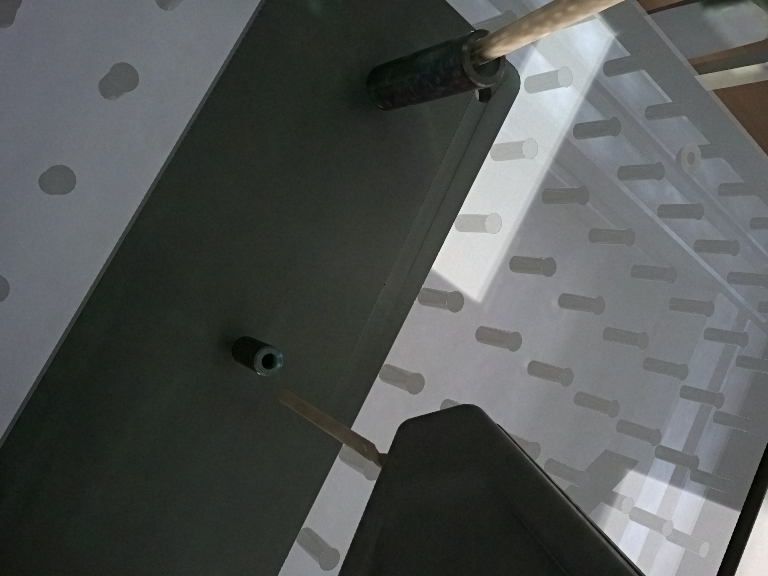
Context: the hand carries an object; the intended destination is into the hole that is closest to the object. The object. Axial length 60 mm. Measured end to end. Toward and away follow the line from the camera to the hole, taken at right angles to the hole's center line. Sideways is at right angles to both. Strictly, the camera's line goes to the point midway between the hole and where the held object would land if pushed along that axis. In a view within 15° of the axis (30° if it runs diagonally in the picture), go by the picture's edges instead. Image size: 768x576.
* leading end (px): (282,395)
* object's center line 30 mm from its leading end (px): (366,449)
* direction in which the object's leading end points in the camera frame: [-0.51, -0.12, 0.85]
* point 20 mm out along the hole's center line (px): (309,380)
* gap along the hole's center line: 23.3 mm
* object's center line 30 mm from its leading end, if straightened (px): (366,441)
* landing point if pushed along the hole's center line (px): (238,370)
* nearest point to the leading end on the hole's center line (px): (317,384)

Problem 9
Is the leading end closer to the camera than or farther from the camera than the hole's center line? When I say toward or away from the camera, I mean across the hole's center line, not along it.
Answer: closer

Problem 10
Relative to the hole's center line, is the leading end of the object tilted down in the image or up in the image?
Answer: up

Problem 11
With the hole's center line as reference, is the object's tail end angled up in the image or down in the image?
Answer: down
